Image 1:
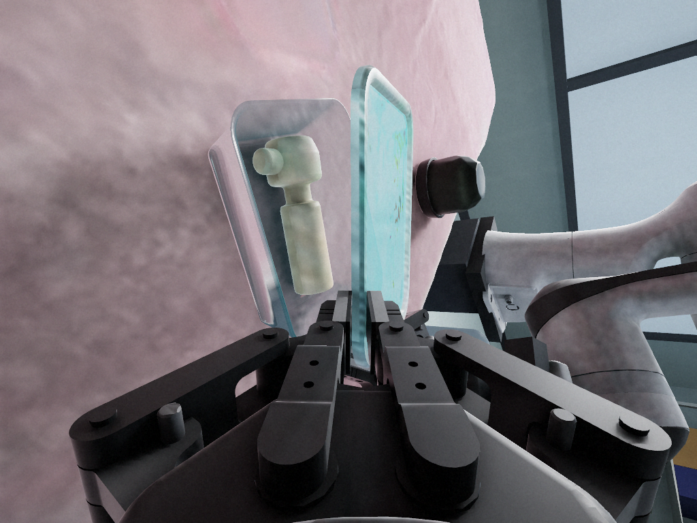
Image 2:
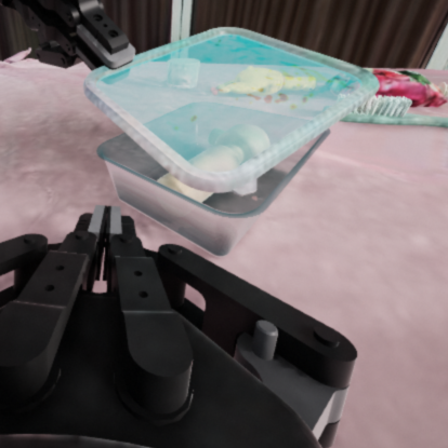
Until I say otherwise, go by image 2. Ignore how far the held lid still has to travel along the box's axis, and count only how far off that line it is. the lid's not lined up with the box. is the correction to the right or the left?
to the left

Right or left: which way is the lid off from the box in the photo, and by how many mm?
Right, 1.3 mm

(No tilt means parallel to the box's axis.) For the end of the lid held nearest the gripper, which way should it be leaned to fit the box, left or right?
left

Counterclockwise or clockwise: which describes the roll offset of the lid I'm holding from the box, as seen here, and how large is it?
Clockwise, 8°.

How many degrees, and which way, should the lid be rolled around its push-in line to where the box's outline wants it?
8° counterclockwise.

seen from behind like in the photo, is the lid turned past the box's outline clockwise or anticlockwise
clockwise

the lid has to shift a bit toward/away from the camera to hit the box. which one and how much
away, 10.8 mm

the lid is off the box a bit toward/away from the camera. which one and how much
toward, 10.8 mm

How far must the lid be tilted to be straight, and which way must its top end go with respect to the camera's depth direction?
15 degrees, top end away from the camera

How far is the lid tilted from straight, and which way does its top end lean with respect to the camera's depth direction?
15 degrees, top end toward the camera
